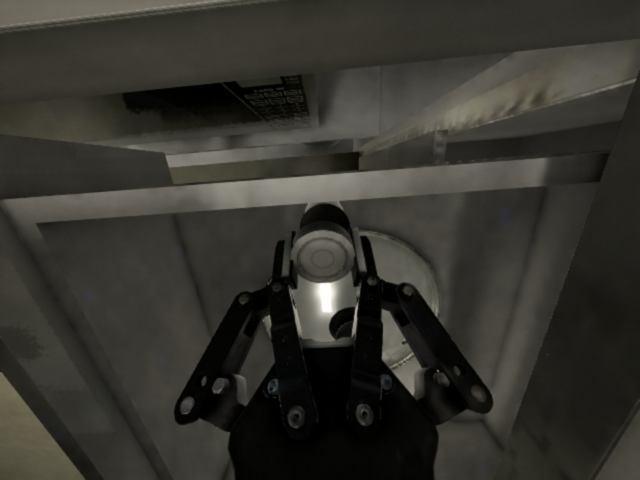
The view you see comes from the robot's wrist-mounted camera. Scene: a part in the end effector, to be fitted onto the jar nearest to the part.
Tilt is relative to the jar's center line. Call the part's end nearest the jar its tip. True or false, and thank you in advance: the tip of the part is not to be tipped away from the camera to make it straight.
False

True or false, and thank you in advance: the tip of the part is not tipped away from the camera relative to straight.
True

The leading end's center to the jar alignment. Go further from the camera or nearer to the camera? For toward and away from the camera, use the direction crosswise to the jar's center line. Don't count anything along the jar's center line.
nearer
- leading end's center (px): (322, 248)
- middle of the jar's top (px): (325, 228)
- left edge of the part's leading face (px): (292, 248)
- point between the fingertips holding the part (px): (321, 233)
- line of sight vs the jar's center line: 16 degrees
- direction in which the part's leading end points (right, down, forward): [0.00, -0.51, 0.86]
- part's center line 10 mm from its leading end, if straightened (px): (322, 253)
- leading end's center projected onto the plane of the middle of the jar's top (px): (322, 235)
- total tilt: 12 degrees
